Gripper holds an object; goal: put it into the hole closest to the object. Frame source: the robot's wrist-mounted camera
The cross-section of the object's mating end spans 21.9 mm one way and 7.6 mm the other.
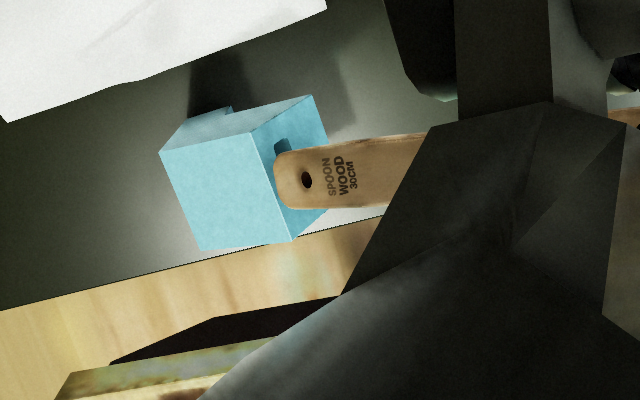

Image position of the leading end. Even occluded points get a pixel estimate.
(281, 180)
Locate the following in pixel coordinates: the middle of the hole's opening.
(290, 169)
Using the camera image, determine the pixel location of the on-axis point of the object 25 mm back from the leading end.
(320, 176)
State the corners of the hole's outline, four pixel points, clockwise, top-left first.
(272, 145), (286, 135), (308, 193), (294, 204)
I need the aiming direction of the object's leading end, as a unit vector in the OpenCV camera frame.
[-0.59, 0.03, 0.81]
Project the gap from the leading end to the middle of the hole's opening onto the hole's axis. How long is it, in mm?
2.1 mm
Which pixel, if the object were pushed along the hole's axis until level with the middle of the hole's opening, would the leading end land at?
(277, 181)
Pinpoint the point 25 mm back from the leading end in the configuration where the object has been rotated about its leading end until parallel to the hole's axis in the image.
(335, 171)
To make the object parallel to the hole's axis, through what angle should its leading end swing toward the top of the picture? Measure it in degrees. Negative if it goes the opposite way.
-1.9
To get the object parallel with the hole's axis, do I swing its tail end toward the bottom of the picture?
no
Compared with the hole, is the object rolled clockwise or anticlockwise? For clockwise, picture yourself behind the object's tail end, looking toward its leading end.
clockwise
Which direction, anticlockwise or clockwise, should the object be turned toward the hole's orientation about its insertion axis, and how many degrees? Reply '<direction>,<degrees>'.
anticlockwise,13.6
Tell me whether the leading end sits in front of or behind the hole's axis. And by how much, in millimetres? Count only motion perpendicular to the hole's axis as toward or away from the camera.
in front, 9.3 mm
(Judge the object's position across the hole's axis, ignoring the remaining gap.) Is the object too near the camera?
Yes
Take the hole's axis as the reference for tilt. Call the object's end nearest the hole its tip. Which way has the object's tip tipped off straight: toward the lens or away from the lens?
Away from the lens, by 17.5°.
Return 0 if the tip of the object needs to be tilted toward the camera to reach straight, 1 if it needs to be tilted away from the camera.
0
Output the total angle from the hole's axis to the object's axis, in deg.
17.6°
